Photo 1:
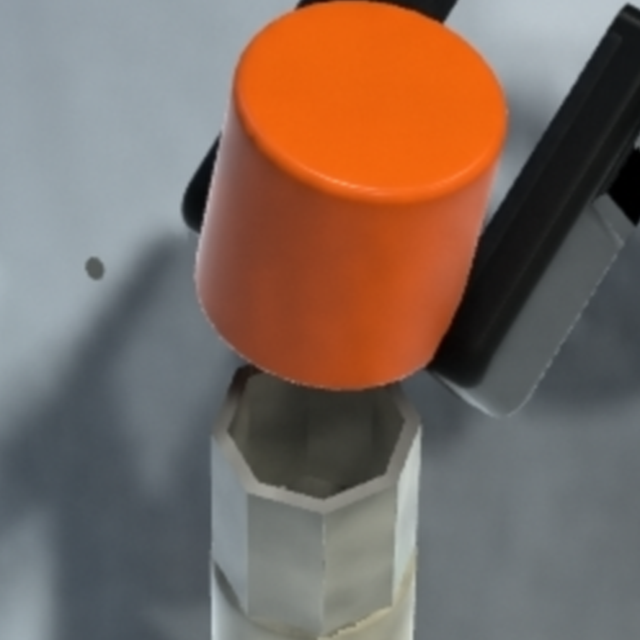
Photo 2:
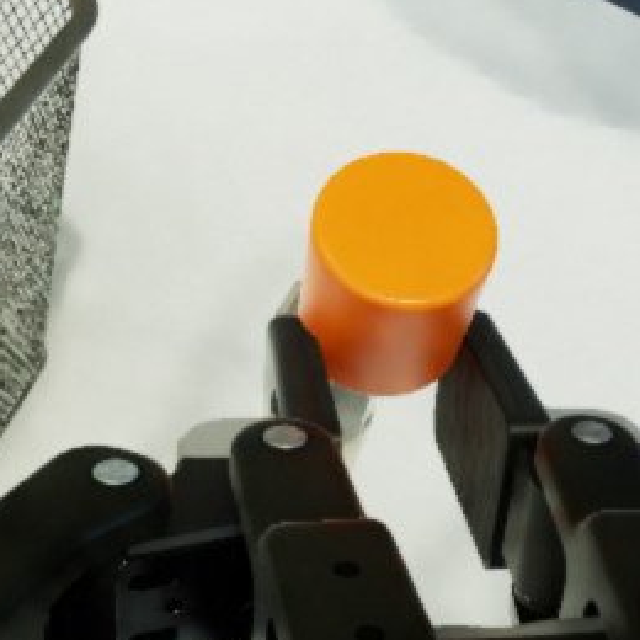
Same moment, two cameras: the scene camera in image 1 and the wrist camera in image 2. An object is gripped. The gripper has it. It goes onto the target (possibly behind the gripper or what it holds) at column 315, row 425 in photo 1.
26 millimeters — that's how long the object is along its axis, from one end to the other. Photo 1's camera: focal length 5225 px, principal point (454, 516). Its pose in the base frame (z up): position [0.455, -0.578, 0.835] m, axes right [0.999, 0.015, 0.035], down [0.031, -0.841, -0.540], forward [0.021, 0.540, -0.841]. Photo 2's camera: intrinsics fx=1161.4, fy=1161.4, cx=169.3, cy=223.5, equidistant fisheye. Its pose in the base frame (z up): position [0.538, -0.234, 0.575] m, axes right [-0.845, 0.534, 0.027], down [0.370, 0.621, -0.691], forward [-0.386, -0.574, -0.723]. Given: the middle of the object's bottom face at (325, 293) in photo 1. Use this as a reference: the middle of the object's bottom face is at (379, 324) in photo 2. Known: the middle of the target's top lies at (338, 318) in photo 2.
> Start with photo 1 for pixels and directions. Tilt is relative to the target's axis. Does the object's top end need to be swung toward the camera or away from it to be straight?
The top end needs to be swung toward the camera.
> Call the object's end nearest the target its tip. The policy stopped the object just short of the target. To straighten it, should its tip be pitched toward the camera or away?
Its tip should be pitched away from the camera.
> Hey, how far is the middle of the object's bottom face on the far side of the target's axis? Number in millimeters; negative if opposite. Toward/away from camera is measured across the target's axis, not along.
8.9
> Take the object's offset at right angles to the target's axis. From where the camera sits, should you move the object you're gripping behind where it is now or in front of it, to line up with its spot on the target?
In front
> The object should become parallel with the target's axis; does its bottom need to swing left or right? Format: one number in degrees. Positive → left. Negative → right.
-8
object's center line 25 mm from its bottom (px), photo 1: (369, 105)
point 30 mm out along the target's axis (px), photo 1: (319, 234)
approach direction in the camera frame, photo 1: [-0.03, 0.54, 0.84]
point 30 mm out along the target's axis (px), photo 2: (367, 179)
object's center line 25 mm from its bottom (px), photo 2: (404, 230)
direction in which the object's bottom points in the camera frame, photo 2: [0.02, 0.55, 0.83]
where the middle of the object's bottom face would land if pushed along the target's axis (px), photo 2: (370, 358)
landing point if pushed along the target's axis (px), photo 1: (324, 345)
